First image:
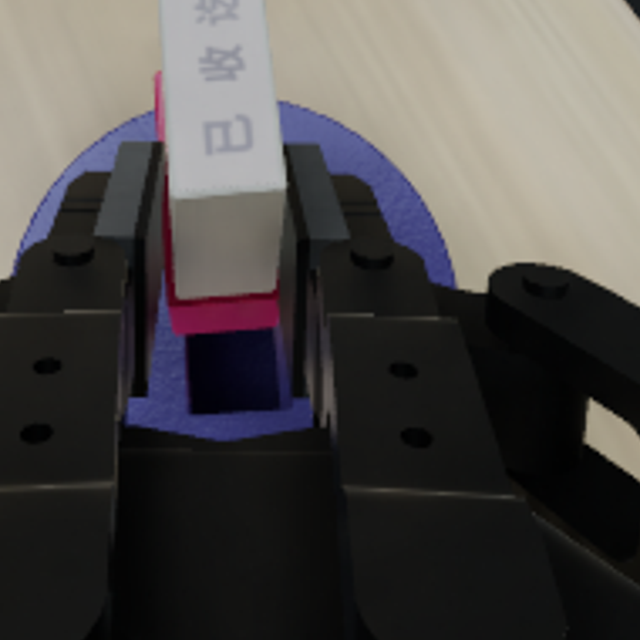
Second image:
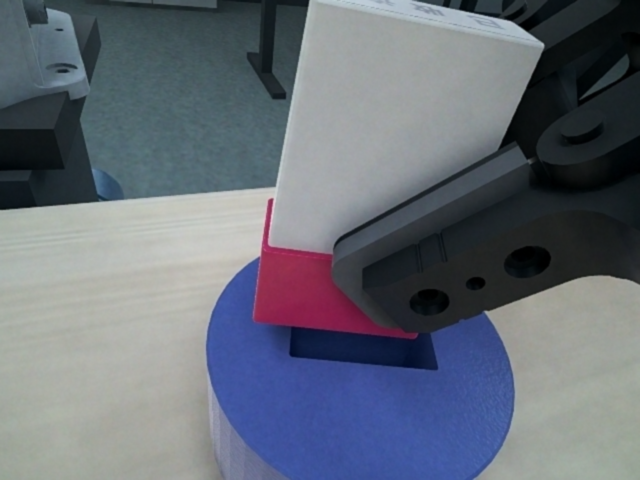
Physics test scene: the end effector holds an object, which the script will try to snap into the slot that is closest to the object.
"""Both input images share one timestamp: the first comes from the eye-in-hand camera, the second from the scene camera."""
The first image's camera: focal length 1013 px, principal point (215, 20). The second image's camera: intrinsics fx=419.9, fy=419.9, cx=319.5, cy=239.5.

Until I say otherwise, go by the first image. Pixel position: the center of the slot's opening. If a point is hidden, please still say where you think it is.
(233, 298)
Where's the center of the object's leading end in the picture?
(216, 219)
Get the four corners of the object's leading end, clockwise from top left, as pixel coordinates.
(159, 121), (255, 114), (278, 327), (172, 336)
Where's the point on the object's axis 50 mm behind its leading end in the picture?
(216, 109)
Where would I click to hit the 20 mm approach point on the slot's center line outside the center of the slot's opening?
(234, 267)
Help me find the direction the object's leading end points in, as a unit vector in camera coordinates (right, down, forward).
[0.00, 0.47, 0.89]
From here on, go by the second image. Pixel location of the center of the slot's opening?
(362, 334)
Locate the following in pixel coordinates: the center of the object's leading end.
(334, 302)
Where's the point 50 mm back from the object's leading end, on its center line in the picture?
(394, 107)
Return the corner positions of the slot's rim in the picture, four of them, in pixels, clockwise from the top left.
(293, 301), (426, 314), (439, 370), (289, 356)
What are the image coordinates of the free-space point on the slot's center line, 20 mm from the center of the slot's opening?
(379, 284)
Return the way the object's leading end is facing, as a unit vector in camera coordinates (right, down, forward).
[-0.18, 0.75, 0.64]
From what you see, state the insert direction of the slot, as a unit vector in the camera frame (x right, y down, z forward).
[-0.14, 0.75, 0.64]
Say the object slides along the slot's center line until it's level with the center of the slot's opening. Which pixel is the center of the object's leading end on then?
(325, 338)
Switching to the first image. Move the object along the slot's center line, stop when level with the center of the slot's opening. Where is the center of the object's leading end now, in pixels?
(216, 245)
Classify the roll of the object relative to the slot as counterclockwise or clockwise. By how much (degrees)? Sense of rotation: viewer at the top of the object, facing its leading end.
counterclockwise, 1°
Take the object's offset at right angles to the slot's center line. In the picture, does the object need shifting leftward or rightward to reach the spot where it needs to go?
It needs shifting rightward.
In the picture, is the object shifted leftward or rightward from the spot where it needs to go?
It's shifted leftward.
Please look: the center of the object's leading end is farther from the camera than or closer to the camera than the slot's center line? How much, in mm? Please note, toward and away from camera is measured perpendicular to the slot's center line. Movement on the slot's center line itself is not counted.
farther, 10.0 mm
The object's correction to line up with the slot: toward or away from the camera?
Toward
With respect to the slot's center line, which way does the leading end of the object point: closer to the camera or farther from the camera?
farther
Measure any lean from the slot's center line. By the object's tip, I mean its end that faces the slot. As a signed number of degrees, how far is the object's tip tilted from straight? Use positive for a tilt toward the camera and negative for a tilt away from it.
-2°
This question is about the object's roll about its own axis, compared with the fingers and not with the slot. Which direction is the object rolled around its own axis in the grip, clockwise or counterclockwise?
counterclockwise
